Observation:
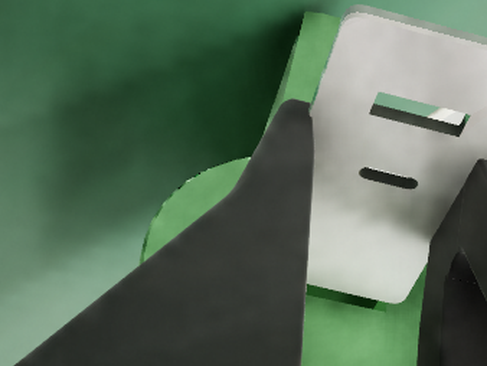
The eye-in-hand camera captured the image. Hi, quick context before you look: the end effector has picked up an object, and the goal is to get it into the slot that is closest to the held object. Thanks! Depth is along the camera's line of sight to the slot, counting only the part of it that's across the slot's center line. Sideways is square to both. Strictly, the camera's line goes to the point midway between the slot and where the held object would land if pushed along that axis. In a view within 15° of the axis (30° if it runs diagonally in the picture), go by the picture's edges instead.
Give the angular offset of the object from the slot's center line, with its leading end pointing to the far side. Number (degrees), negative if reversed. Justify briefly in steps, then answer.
Leading end at x=328, y=283
50 mm back along its center line: x=443, y=38
If it were straight, that would be at x=450, y=36
The difference has a component of 4.2 px to the near side
At about 5.65 px/mm, that's 4.2 / 5.65 = 0.7 mm
Its back end leans asin(0.7 / 50) = 1° that way, so its leading end points to the far side
=> 1
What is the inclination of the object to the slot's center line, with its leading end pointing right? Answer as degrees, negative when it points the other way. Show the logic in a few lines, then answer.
Leading end at x=328, y=283
50 mm back along its center line: x=443, y=38
If it were straight, that would be at x=450, y=36
The difference has a component of 5.4 px left
At about 9.01 px/mm, that's 5.4 / 9.01 = 0.6 mm
Its back end leans asin(0.6 / 50) = 1° that way, so its leading end points right
=> 1
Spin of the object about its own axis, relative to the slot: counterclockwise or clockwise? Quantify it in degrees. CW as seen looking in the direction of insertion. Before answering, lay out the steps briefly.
Across its leading end, its midline runs from x=254, y=265 to x=401, y=300
Matched to the slot, that would run from x=254, y=267 to x=401, y=298
So it's rolled about 1° clockwise
=> clockwise, 1°
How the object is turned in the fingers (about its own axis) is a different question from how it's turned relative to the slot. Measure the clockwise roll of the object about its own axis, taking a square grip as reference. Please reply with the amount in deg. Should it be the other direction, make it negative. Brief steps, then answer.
Across its leading end, its midline runs from x=254, y=265 to x=401, y=300
Square in the fingers, that would run from x=254, y=266 to x=401, y=299
So it's rolled about 0°
=> 0
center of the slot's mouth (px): x=305, y=280
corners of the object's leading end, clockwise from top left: x=255, y=260, x=401, y=294, x=400, y=305, x=253, y=271
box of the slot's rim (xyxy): [219, 248, 387, 312]
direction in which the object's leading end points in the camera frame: [-0.23, 0.58, 0.78]
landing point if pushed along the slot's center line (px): x=323, y=292
